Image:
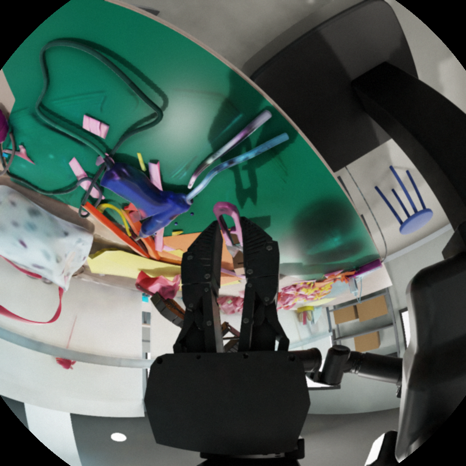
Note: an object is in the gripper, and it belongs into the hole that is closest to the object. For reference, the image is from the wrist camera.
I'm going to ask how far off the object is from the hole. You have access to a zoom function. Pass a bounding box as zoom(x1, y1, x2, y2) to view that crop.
zoom(200, 210, 300, 310)
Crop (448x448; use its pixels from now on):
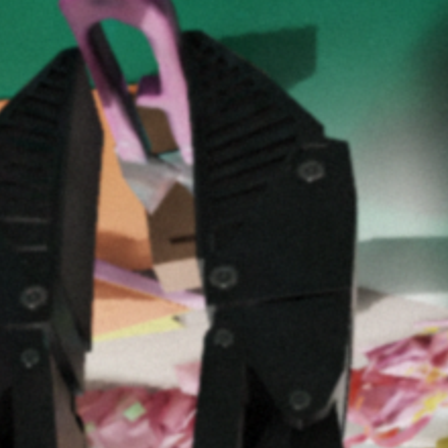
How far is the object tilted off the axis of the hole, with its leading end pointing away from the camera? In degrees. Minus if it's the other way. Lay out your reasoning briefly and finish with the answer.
Leading end at [181, 213]
50 mm back along its center line: [156, 141]
If it were straight, that would be at [157, 141]
The difference has a component of 0.6 px further from the camera
At about 3.26 px/mm, that's 0.6 / 3.26 = 0.2 mm
Its back end leans asin(0.2 / 50) = 0° that way
Answer: 0
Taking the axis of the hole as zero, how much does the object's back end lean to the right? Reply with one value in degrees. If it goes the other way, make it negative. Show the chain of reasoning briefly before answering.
Leading end at [181, 213]
50 mm back along its center line: [156, 141]
If it were straight, that would be at [157, 141]
The difference has a component of 0.9 px to the left
At about 3.73 px/mm, that's 0.9 / 3.73 = 0.2 mm
Its back end leans asin(0.2 / 50) = 0° that way
Answer: 0
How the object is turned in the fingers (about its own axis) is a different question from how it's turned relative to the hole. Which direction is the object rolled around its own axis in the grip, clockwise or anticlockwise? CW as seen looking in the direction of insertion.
Clockwise
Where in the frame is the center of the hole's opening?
[209, 236]
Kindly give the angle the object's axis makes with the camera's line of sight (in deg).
24°
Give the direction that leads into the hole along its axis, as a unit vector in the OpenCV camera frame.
[0.16, 0.50, 0.85]
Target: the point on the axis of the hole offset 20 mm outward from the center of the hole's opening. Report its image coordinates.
[203, 213]
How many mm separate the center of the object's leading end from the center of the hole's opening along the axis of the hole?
25.9 mm
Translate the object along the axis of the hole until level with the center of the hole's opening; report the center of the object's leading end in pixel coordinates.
[190, 242]
